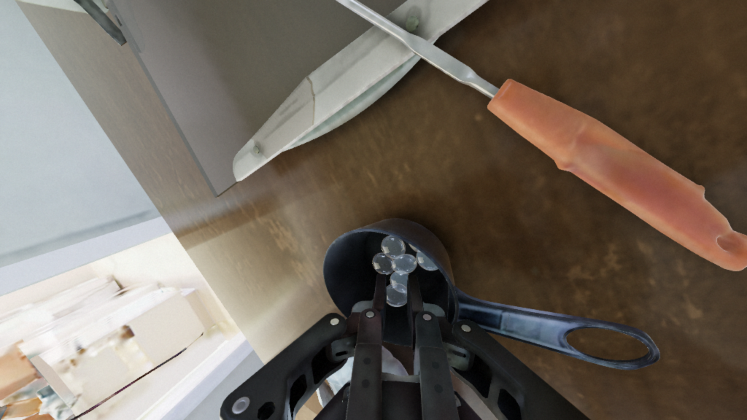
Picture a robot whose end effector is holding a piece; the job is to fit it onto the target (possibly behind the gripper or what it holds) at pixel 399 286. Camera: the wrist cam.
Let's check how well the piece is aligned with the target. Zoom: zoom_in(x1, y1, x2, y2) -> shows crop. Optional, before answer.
zoom_in(350, 240, 450, 340)
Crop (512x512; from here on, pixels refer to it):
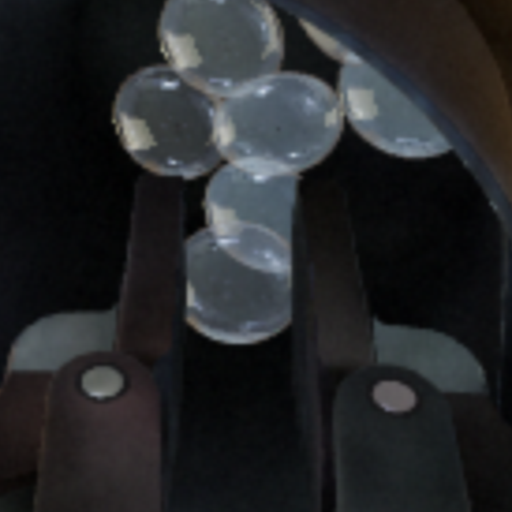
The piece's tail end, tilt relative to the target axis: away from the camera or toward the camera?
toward
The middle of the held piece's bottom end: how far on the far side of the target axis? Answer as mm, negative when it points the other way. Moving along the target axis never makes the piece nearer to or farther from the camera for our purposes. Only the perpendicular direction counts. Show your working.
Leading end at (237, 266), target at (252, 237)
Gap along the axis ≈ 6.8 mm
Pushed straight on, it lands at (252, 237)
Its miss has a component of 0.2 px toward the camera
Scale that way ≈ 4.92 px/mm
Offset = 0.2 / 4.92 = 0.0 mm
Final answer: 0.0
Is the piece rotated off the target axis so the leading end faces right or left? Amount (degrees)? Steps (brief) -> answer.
Leading end at (237, 266)
10 mm back along its center line: (238, 314)
If it were straight, that would be at (212, 313)
The difference has a component of 23.1 px right
At about 7.47 px/mm, that's 23.1 / 7.47 = 3.1 mm
Its tail end leans asin(3.1 / 10) = 18° that way, so its leading end points left
Final answer: left, 18°
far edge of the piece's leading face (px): (216, 313)
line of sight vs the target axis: 44°
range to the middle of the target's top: 19.1 cm
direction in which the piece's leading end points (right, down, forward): [0.08, -0.33, 0.94]
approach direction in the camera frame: [0.42, -0.36, 0.83]
